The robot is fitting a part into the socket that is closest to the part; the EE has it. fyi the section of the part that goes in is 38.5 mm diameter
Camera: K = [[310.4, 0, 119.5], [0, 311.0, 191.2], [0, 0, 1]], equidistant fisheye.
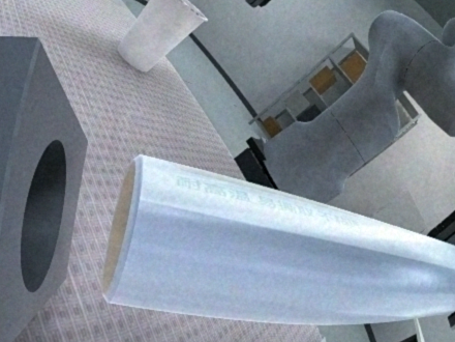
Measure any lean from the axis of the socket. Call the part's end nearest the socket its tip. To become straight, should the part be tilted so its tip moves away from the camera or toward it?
It should be tilted so its tip moves away from the camera.
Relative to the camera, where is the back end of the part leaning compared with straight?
Away from the camera
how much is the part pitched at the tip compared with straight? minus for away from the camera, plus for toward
+7°
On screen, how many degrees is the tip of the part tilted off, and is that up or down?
2°, up
